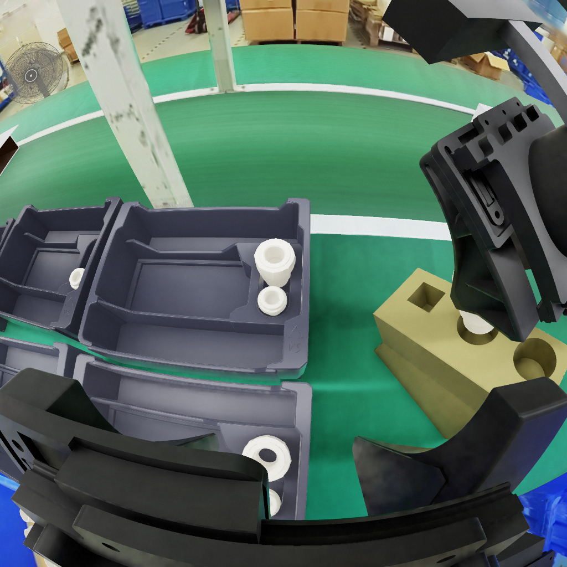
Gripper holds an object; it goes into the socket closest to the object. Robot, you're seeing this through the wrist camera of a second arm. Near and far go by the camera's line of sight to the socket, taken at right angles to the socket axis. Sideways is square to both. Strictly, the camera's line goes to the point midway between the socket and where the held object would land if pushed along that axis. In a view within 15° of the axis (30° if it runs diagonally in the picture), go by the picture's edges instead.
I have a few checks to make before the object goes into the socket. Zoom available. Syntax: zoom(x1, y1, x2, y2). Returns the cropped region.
zoom(440, 280, 540, 380)
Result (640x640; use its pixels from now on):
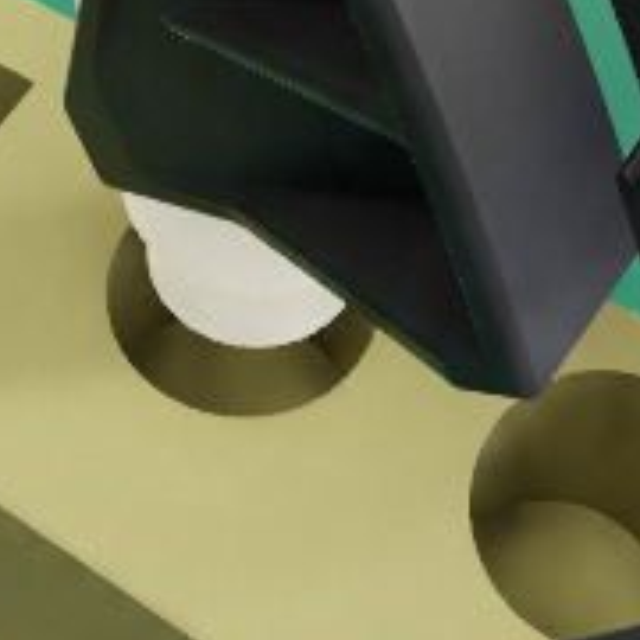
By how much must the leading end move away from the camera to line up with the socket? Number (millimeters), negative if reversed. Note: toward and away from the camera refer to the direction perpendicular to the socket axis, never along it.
-3.3
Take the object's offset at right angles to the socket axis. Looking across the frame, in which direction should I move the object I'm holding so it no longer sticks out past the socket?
To the left.
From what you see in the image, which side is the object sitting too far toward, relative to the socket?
The right
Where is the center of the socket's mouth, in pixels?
(243, 289)
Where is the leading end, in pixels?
(255, 254)
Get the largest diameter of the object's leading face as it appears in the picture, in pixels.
214
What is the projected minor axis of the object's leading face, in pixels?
185
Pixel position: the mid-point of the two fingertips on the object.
(195, 25)
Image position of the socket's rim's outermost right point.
(380, 303)
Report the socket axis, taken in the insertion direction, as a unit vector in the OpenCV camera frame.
[0.44, 0.67, 0.60]
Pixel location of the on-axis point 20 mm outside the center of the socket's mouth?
(253, 196)
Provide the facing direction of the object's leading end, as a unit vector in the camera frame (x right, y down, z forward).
[0.45, 0.69, 0.58]
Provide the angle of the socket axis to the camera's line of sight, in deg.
35
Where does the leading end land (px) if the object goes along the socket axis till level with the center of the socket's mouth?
(253, 270)
